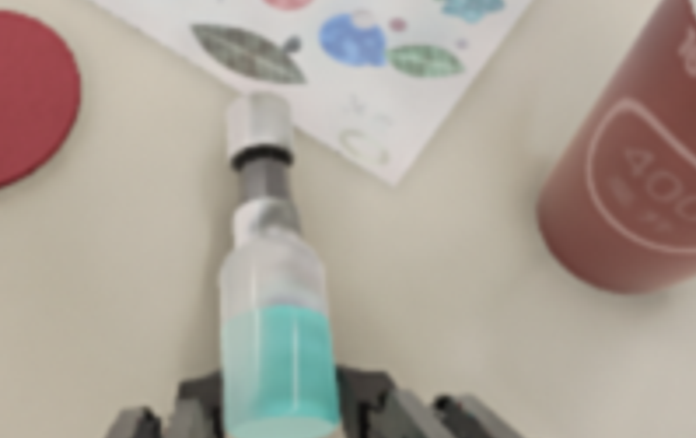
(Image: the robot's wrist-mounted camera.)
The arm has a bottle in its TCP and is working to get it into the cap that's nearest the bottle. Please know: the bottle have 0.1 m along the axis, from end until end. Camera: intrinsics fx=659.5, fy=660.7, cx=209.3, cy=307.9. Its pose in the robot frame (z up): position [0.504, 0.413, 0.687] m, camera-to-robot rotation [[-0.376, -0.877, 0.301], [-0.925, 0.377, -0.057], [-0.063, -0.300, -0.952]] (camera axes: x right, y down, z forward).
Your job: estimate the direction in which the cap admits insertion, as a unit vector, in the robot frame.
[0.94, -0.34, 0.00]
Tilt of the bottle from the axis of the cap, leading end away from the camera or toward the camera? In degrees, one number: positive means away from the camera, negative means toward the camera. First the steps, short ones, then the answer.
If it were straight, the bottle would be seen about 61° from end-on
It's seen about 53° from end-on
Its tail end leans 61 - 53 = 8° toward the camera, so its leading end points away from the camera
Final answer: 8
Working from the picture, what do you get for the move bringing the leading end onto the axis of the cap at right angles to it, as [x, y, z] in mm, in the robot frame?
[0.2, 0.5, 3.4]
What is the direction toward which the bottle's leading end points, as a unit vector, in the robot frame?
[0.93, -0.34, -0.15]
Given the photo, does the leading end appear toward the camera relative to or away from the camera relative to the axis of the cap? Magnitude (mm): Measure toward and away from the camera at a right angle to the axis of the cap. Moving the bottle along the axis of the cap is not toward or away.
Hard to tell from this view: somewhere between 5.0 mm toward and 7.0 mm away. I'd look again from closer, or from another side.
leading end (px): (263, 174)
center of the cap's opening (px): (262, 161)
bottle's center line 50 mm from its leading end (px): (272, 290)
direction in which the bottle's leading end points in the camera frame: [-0.02, -0.90, 0.44]
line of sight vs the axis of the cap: 60 deg
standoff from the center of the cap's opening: 3.8 mm
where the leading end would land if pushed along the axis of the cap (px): (263, 165)
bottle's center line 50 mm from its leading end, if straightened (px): (272, 299)
